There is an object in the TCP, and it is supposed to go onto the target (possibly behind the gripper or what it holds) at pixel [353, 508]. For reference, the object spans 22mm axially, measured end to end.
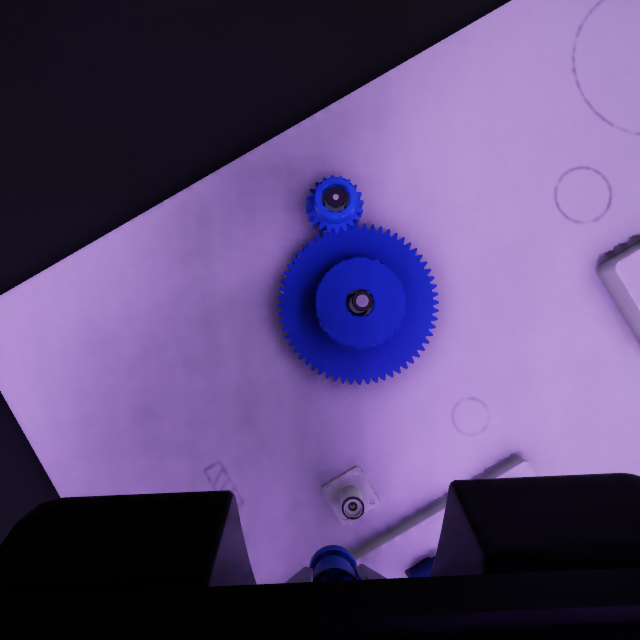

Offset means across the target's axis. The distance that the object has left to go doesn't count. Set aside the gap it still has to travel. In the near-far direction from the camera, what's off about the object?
It's too far from the camera.
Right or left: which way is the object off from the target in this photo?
It's off to the left.
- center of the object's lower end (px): (333, 568)
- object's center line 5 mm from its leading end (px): (333, 576)
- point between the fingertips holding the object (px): (331, 579)
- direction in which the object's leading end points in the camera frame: [0.00, 0.03, 1.00]
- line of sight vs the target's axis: 19°
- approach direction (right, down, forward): [0.00, 0.03, 1.00]
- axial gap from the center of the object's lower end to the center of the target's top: 33.4 mm
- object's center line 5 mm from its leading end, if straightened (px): (333, 576)
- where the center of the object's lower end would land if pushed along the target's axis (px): (330, 527)
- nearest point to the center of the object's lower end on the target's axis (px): (359, 545)
